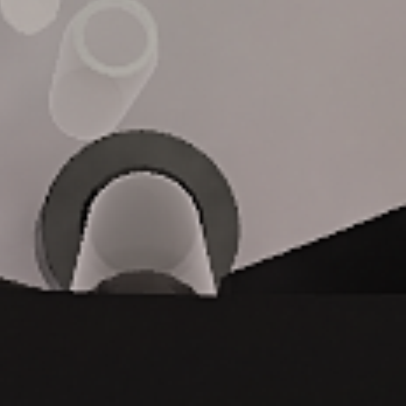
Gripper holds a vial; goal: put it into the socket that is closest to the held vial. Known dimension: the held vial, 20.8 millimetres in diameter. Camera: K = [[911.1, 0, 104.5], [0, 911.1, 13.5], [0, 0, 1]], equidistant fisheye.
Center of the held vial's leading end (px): (143, 224)
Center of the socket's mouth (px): (142, 228)
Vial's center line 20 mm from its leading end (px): (142, 255)
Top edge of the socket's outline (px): (142, 165)
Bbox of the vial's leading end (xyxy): [88, 171, 197, 276]
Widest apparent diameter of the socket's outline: 126 px
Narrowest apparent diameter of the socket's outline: 124 px
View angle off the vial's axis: 15°
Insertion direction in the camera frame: [-0.11, 0.29, 0.95]
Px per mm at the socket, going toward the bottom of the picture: 5.1
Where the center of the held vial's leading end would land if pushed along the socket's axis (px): (140, 226)
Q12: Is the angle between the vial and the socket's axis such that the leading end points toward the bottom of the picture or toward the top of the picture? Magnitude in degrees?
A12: 19° up
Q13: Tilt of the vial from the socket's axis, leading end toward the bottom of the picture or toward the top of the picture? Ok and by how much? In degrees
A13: 19° up
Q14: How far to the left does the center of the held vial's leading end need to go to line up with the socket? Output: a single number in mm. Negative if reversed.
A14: -0.5
